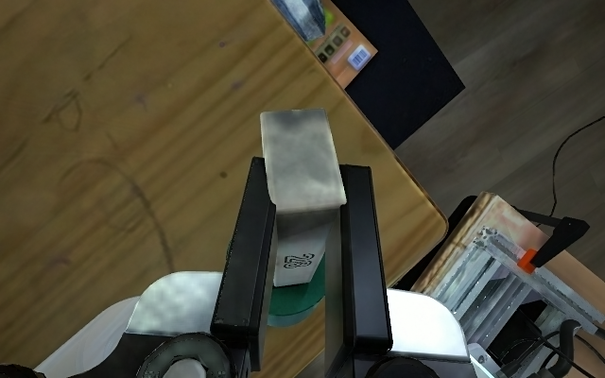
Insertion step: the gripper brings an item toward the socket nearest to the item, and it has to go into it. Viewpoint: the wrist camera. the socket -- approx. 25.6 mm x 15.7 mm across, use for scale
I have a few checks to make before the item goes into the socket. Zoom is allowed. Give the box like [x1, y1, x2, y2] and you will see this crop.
[150, 130, 380, 360]
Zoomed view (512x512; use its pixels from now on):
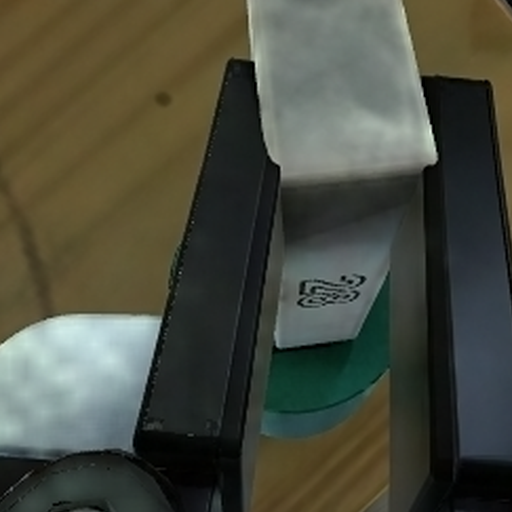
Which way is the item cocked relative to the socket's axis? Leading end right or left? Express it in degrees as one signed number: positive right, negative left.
0
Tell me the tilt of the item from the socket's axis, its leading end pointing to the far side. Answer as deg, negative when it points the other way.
1
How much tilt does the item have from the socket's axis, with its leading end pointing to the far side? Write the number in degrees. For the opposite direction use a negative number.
1
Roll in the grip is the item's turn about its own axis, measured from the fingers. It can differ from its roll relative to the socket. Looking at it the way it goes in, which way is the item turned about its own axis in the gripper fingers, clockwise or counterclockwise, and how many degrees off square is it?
13° counterclockwise
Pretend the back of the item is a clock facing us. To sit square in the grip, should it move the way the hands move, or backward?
It should move the way the hands move, 13°.
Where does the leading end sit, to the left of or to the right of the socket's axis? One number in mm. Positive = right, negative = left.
2.6
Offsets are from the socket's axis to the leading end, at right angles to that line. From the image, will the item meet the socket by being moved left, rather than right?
Yes
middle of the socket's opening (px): (294, 280)
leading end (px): (308, 277)
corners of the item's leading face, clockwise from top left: (262, 219), (338, 211), (357, 338), (276, 350)
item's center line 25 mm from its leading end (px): (314, 233)
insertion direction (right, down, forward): [-0.06, 0.47, 0.88]
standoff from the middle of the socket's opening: 1.4 mm
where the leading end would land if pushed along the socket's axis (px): (308, 279)
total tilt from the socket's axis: 1°
